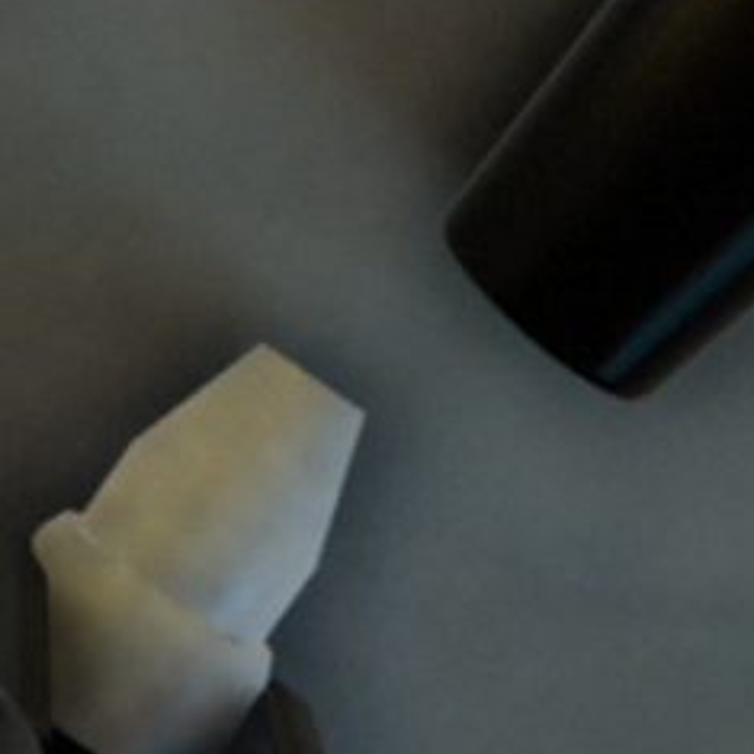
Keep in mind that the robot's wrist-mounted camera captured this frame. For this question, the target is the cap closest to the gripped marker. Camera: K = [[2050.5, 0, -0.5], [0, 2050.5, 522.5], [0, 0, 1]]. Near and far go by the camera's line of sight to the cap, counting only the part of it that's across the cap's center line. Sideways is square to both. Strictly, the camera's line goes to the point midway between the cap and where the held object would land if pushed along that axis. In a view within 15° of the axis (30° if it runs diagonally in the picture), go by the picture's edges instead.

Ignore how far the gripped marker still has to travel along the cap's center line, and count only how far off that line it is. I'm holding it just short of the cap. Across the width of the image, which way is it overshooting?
To the left.
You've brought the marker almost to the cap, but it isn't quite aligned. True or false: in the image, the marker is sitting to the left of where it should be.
True
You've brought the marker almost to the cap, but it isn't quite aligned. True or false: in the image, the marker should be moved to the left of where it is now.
False
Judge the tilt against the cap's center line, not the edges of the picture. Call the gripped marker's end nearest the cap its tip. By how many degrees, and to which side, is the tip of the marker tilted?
7° to the left
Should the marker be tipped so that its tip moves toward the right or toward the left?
Its tip should move toward the right.
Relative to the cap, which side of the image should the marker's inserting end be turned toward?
Right
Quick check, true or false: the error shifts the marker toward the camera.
False
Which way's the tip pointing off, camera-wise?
Away from the camera.
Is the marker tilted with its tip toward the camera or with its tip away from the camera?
It's tilted 19° with its tip away from the camera.
